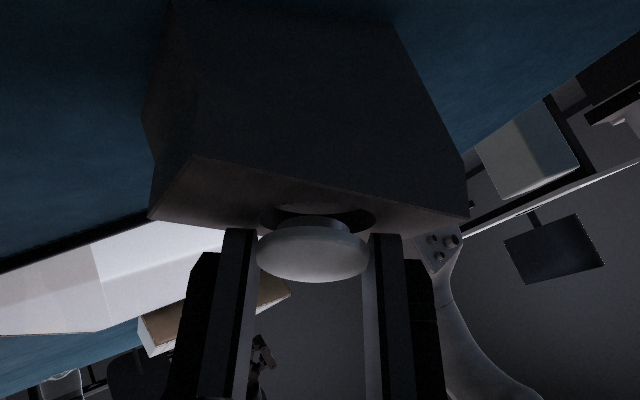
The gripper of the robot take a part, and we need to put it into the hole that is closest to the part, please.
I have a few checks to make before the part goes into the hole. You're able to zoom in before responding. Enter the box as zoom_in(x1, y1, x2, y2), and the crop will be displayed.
zoom_in(160, 120, 420, 380)
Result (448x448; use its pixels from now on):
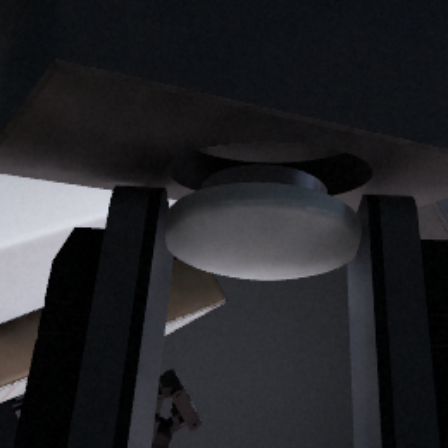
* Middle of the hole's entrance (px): (270, 175)
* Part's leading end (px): (264, 194)
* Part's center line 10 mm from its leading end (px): (261, 257)
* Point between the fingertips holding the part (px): (261, 258)
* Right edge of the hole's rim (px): (372, 176)
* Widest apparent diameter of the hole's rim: 205 px
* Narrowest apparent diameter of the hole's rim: 59 px
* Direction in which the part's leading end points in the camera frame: [0.03, -0.86, 0.50]
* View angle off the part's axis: 64 degrees
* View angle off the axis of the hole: 73 degrees
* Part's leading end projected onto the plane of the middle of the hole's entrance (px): (264, 176)
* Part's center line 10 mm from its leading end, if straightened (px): (262, 260)

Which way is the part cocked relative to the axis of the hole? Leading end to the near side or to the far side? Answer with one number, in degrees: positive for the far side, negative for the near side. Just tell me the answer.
11

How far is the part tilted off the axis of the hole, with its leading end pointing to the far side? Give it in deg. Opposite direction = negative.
11
